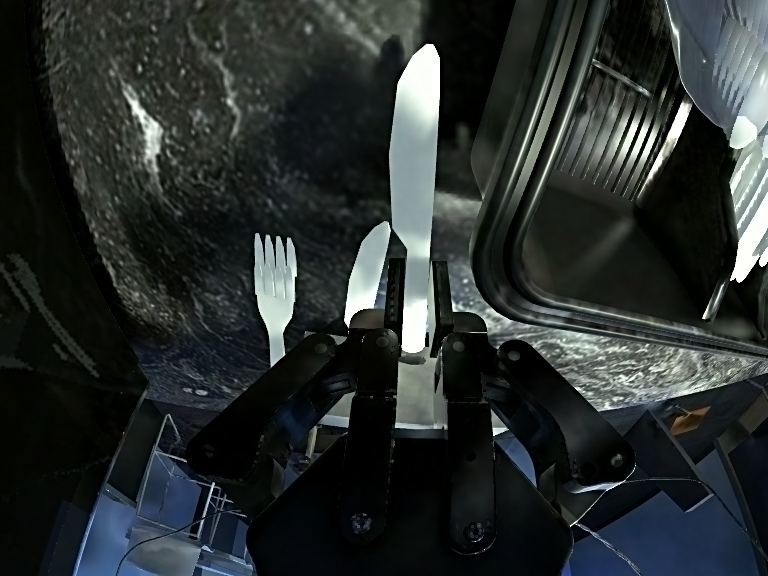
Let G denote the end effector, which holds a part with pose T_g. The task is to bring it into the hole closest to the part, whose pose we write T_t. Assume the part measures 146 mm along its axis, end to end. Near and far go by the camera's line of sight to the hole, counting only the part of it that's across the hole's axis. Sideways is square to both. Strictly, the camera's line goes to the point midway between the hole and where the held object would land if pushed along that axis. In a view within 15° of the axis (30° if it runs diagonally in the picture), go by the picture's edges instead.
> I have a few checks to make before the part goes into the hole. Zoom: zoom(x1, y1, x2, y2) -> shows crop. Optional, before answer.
zoom(360, 310, 460, 410)
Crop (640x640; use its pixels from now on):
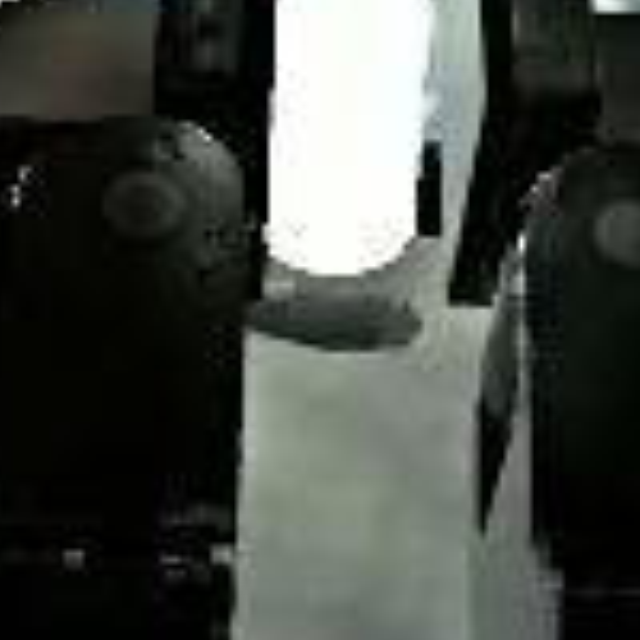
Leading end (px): [335, 268]
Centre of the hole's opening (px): [328, 320]
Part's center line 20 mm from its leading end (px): [340, 115]
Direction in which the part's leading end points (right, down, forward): [0.04, 0.73, 0.68]
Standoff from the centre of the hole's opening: 11 mm
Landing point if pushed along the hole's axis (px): [309, 313]
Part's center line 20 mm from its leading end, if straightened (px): [391, 169]

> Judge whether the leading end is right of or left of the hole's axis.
Left

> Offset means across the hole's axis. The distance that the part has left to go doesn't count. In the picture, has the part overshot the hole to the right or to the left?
It has overshot to the left.

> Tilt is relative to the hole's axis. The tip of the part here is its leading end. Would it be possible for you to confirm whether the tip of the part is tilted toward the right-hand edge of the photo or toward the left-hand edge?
It is tilted toward the right-hand edge.

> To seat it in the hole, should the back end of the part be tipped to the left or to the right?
right

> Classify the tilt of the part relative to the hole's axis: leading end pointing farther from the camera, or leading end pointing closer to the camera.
Closer

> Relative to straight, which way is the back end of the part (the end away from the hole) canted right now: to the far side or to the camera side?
Far side
